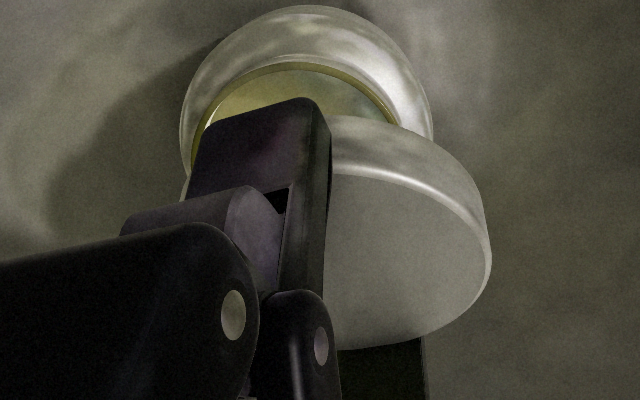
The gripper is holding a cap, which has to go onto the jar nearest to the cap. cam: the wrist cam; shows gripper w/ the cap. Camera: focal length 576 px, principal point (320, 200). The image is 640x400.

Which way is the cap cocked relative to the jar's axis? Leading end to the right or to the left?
left
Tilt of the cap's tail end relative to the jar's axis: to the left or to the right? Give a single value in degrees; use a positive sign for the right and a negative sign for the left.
4
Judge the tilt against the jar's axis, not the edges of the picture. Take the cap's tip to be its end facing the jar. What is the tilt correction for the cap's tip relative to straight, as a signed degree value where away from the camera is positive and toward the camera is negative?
+27°
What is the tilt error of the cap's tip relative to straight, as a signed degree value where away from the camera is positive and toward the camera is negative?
-27°
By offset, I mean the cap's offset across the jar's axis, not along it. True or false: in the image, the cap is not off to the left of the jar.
True
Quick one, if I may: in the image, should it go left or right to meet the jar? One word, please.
left
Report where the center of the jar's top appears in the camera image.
(298, 173)
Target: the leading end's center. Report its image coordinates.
(330, 228)
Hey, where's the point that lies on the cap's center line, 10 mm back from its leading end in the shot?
(328, 266)
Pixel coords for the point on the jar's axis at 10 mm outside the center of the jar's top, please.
(295, 186)
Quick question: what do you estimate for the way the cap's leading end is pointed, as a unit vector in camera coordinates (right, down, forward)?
[0.04, -0.75, 0.66]
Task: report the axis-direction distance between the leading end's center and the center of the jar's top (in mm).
34.2 mm
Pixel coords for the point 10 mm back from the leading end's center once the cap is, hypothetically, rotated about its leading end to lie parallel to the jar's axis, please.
(328, 249)
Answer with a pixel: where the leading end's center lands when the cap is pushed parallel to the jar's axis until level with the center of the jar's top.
(333, 175)
